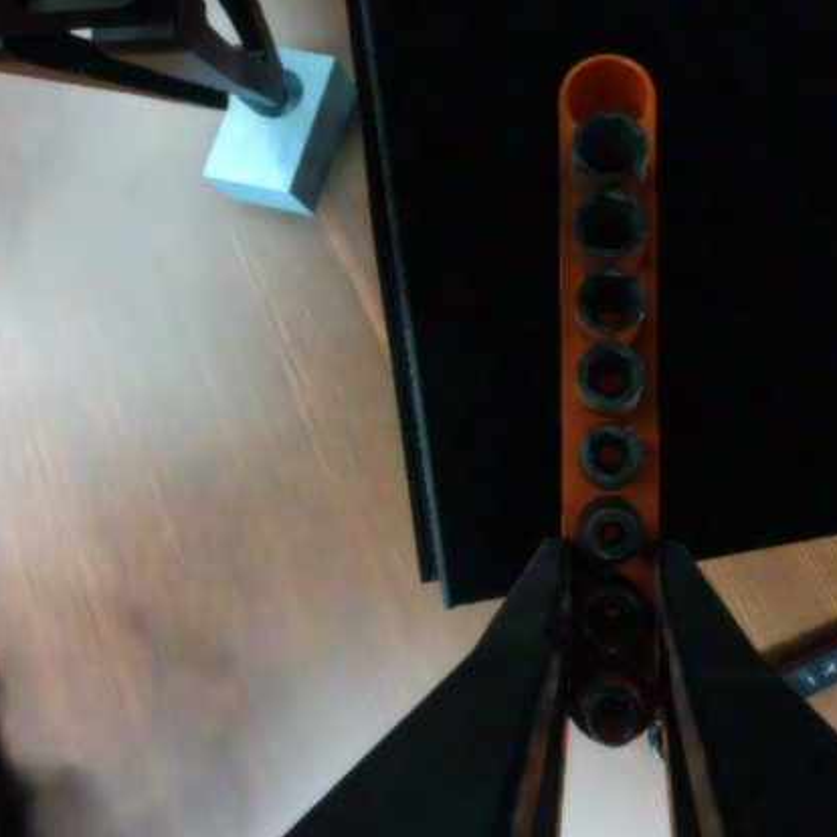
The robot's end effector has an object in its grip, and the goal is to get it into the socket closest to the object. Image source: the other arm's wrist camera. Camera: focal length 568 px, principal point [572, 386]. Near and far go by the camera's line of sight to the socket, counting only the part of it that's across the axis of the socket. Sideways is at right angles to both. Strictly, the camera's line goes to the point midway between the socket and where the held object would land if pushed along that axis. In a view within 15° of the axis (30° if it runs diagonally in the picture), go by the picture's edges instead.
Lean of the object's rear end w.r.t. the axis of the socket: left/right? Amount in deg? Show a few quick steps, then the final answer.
Leading end at [269, 97]
10 mm back along its center line: [252, 80]
If it were straight, that would be at [252, 78]
The difference has a component of 1.8 px left
At about 2.82 px/mm, that's 1.8 / 2.82 = 0.6 mm
Its rear end leans asin(0.6 / 10) = 3° that way, so its leading end points right
Answer: 3 deg left
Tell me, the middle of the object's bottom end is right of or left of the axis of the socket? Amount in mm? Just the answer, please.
3.1 mm left
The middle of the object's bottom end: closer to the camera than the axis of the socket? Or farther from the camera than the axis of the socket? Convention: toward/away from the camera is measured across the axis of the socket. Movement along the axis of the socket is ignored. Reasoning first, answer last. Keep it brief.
Leading end at [269, 97], socket at [276, 93]
Gap along the axis ≈ 4.2 mm
Pushed straight in, it lands at [275, 104]
Its miss has a component of 8.8 px closer to the camera
Scale that way ≈ 2.22 px/mm
Offset = 8.8 / 2.22 = 4.0 mm
Answer: Closer
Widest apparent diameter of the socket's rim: 57 px
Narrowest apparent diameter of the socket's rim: 47 px
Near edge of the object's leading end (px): [282, 112]
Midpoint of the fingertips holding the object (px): [248, 87]
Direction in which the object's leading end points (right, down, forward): [0.08, 0.09, 0.99]
